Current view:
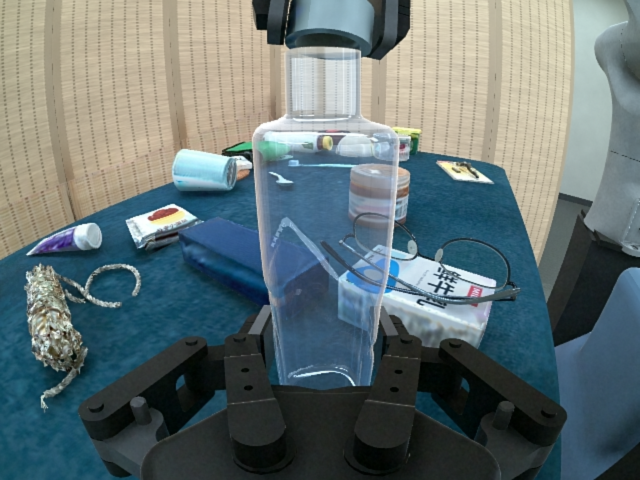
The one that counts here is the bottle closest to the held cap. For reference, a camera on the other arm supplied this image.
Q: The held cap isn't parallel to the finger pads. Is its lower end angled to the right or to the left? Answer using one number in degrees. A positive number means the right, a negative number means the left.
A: -1

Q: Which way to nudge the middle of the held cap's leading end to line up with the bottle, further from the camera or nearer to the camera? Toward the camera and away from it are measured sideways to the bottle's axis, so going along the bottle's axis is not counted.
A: nearer

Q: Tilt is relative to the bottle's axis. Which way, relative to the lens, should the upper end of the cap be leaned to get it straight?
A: Toward the lens
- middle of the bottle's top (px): (321, 52)
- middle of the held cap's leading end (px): (327, 46)
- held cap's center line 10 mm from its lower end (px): (330, 24)
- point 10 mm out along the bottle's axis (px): (321, 25)
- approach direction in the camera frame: [0.01, 0.89, 0.45]
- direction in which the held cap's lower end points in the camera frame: [-0.11, 0.96, 0.26]
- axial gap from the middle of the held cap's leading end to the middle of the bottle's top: 4.8 mm
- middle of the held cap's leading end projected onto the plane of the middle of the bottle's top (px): (327, 57)
